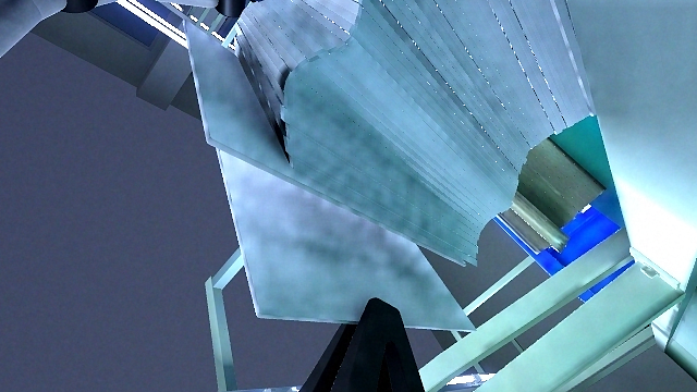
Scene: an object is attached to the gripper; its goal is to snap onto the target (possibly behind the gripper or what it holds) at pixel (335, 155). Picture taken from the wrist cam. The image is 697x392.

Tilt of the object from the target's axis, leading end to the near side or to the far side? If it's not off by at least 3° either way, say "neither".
neither
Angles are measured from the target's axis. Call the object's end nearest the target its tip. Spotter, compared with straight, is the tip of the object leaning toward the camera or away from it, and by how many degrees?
Toward the camera, 2°
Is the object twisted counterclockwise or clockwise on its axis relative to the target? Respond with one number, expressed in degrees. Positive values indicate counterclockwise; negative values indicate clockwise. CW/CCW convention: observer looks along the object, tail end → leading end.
-2
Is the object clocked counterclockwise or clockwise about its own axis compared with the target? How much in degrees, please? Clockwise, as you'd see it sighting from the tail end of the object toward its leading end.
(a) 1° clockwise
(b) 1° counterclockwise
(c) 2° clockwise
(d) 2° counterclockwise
c
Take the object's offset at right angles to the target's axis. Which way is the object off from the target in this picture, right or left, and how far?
Right, 35.1 mm
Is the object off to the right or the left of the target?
It's off to the right.
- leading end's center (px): (356, 232)
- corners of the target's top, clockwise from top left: (181, 20), (375, 158), (465, 268), (204, 145)
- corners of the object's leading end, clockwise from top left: (209, 111), (388, 205), (477, 330), (260, 314)
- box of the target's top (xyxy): [181, 20, 465, 268]
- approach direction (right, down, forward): [0.66, -0.70, -0.27]
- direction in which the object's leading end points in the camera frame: [0.66, -0.70, -0.29]
